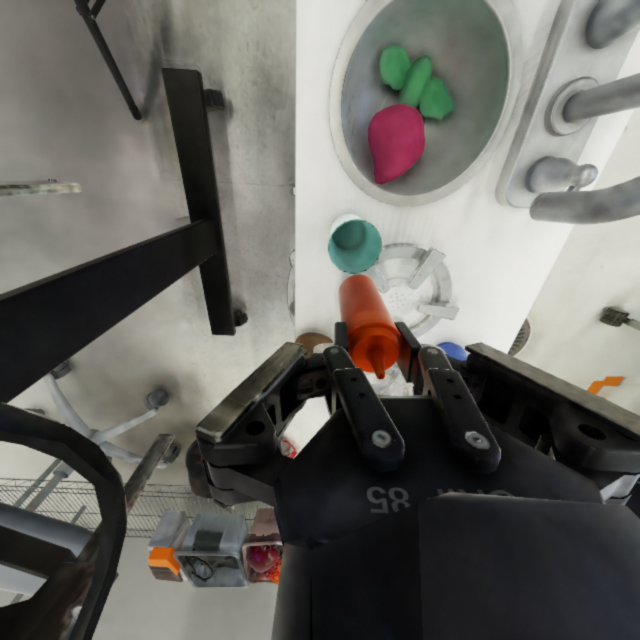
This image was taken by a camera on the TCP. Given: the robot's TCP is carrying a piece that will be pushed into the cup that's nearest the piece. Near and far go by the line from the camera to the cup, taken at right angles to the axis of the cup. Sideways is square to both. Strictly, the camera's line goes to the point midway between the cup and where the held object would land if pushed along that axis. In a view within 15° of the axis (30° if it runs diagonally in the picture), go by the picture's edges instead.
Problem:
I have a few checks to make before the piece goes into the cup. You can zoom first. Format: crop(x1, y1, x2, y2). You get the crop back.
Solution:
crop(230, 170, 460, 400)
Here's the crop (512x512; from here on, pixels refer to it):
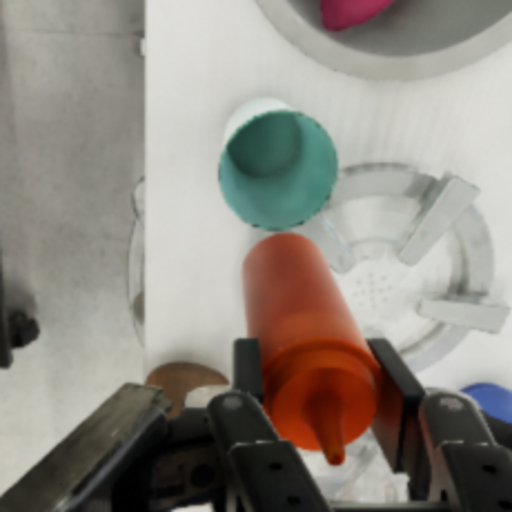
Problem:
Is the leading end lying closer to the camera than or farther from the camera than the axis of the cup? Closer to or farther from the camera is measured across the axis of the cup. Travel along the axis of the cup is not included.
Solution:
farther
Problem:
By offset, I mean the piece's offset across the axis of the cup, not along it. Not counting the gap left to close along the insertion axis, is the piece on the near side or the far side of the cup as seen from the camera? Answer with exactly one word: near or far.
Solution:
far
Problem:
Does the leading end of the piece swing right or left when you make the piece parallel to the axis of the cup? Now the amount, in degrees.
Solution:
0 degrees
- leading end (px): (283, 272)
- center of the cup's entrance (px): (278, 173)
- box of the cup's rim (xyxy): [221, 113, 335, 228]
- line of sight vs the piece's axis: 24 degrees
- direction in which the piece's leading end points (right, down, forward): [0.02, -0.49, 0.87]
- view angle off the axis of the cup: 15 degrees
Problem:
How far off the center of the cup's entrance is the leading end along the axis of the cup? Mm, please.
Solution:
Hard to tell from this far: about 9 to 34 mm. A closer look would help.
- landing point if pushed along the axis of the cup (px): (278, 255)
